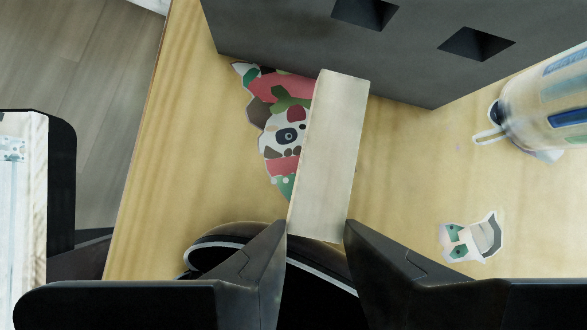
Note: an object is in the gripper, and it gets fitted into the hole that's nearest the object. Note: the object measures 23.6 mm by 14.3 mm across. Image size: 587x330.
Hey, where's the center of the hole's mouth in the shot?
[362, 12]
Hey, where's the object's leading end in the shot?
[341, 81]
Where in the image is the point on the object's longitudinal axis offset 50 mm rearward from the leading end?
[322, 181]
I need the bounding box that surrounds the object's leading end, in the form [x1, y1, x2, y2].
[315, 67, 371, 93]
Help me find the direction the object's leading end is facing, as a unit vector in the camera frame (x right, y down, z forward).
[0.21, -0.97, 0.14]
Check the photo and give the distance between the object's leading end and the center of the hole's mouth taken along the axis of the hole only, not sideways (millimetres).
32.9 mm
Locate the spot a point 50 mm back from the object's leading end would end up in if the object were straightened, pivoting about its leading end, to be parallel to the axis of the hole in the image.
[321, 182]
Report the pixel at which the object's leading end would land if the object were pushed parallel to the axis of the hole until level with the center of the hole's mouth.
[354, 20]
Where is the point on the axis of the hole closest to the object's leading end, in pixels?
[350, 76]
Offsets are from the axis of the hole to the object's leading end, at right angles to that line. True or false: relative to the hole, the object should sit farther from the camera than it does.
False
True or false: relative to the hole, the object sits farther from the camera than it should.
True
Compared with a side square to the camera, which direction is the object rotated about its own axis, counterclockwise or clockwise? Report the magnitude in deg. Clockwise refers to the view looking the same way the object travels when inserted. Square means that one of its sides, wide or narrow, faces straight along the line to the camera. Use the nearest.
Clockwise, 12°
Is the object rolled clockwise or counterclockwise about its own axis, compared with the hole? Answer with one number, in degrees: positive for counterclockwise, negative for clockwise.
1
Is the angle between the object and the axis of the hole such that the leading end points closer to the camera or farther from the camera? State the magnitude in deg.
Farther, 2°
